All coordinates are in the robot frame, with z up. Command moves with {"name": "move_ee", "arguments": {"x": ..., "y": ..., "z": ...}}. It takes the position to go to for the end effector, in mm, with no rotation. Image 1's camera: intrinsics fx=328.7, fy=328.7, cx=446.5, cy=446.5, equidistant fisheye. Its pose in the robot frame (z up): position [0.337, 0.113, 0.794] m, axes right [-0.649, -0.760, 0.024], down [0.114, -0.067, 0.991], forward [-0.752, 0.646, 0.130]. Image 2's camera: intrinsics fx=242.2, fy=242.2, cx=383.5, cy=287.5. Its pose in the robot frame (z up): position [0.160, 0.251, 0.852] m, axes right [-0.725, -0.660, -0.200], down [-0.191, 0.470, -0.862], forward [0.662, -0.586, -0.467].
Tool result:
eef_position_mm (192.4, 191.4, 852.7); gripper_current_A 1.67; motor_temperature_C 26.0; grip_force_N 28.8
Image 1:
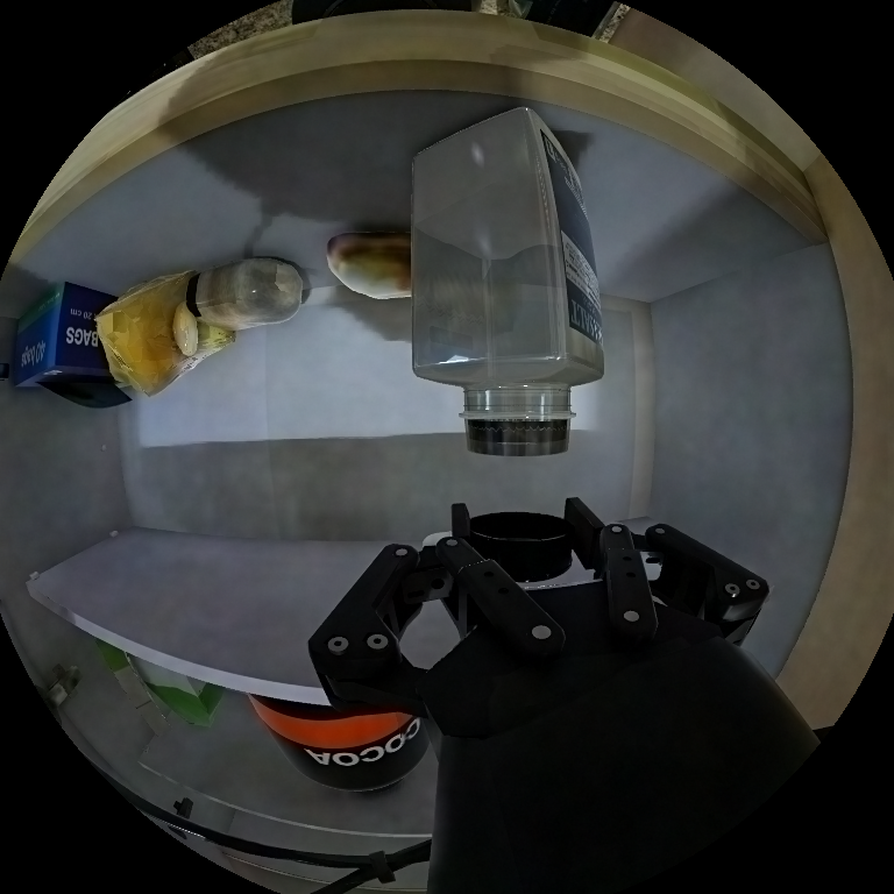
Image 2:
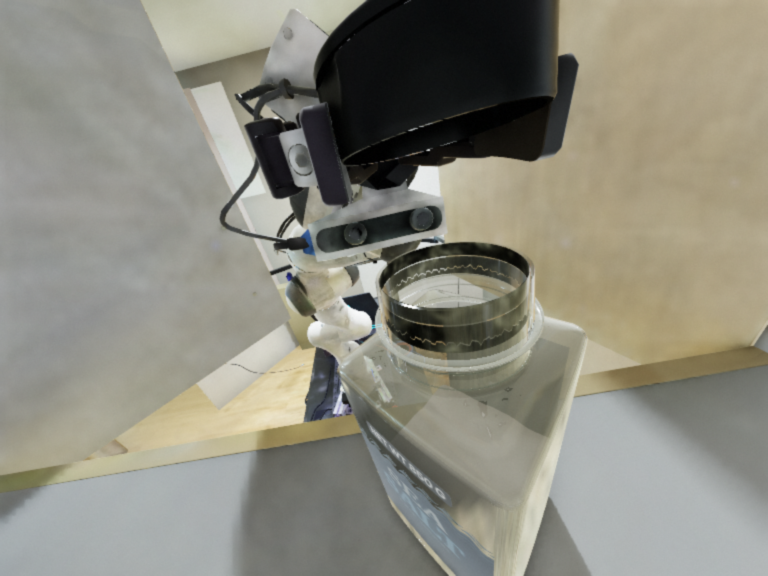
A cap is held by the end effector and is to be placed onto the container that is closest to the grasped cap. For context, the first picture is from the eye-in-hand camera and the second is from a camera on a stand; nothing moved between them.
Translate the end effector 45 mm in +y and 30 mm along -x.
{"name": "move_ee", "arguments": {"x": 162.4, "y": 236.4, "z": 852.7}}
